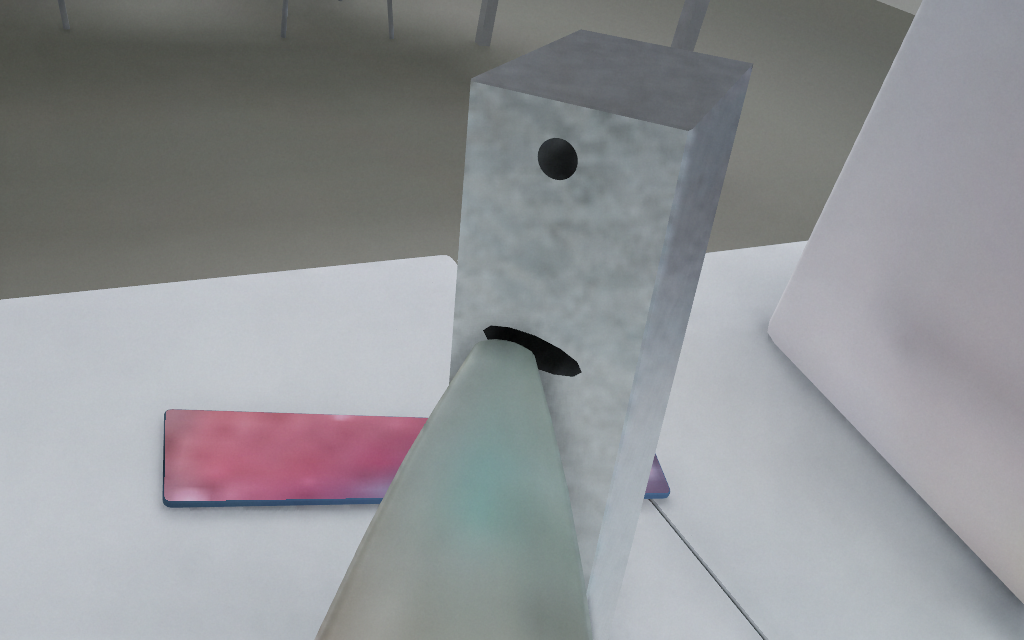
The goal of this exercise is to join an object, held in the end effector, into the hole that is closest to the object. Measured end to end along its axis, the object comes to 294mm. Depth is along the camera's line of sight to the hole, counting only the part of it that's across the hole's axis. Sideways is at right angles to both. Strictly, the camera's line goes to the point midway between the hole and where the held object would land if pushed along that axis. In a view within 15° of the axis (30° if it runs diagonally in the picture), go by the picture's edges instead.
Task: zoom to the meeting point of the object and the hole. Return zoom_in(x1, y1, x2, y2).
zoom_in(40, 30, 650, 640)
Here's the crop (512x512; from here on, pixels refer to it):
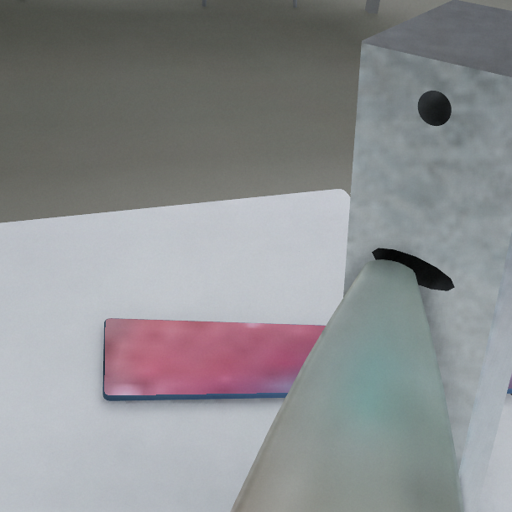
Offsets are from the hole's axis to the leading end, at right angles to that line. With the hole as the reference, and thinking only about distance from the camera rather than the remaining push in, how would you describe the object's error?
Closer to the camera than the target
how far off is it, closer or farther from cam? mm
closer, 1 mm
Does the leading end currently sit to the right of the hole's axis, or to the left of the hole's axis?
Left
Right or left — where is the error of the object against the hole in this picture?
Left
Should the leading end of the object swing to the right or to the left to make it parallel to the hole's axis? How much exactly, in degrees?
Right, 18°
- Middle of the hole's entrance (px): (412, 269)
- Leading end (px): (390, 264)
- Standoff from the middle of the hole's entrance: 4 mm
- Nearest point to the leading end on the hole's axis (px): (402, 281)
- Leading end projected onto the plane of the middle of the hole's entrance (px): (401, 252)
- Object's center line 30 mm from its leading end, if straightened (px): (268, 400)
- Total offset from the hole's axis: 3 mm
